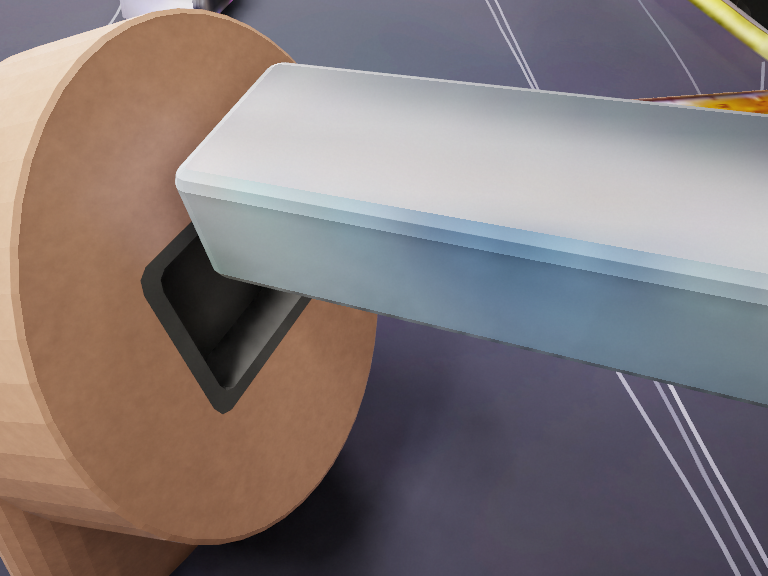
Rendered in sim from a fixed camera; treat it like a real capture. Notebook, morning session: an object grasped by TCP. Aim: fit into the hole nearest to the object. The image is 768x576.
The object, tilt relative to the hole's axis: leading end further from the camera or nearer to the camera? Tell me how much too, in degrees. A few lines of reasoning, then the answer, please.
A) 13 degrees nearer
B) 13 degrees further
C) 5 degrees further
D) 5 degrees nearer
If it were straight, the object would be seen about 50° from end-on
It's seen about 55° from end-on
Its rear end leans 55 - 50 = 5° further from the camera, so its leading end points nearer to the camera
Answer: D
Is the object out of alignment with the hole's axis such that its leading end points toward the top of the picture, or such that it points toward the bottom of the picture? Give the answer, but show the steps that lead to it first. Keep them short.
Leading end at (241, 166)
50 mm back along its center line: (462, 204)
If it were straight, that would be at (455, 133)
The difference has a component of 70.5 px toward the bottom of the picture
At about 5.5 px/mm, that's 70.5 / 5.5 = 12.8 mm
Its rear end leans asin(12.8 / 50) = 15° that way, so its leading end points toward the top of the picture
Answer: Up
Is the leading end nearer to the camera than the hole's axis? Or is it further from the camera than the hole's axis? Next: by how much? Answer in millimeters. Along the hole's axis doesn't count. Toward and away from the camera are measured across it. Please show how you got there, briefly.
Leading end at (241, 166), hole at (247, 275)
Gap along the axis ≈ 11.7 mm
Pushed straight in, it lands at (199, 172)
Its miss has a component of 34.3 px nearer to the camera
Scale that way ≈ 2.96 px/mm
Offset = 34.3 / 2.96 = 11.6 mm
Answer: 11.6 mm nearer
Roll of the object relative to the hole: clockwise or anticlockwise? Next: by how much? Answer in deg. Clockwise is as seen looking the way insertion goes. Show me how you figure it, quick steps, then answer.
Across its leading end, its midline runs from (221, 113) to (258, 213)
Matched to the hole, that would run from (226, 108) to (253, 218)
So it's rolled about 9° anticlockwise
Answer: 9 degrees anticlockwise
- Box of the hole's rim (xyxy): [155, 164, 318, 397]
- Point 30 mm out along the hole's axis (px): (355, 268)
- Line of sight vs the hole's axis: 50 degrees
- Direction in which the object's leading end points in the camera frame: [-0.90, -0.20, 0.39]
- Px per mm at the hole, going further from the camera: 2.8
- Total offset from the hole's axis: 26.9 mm
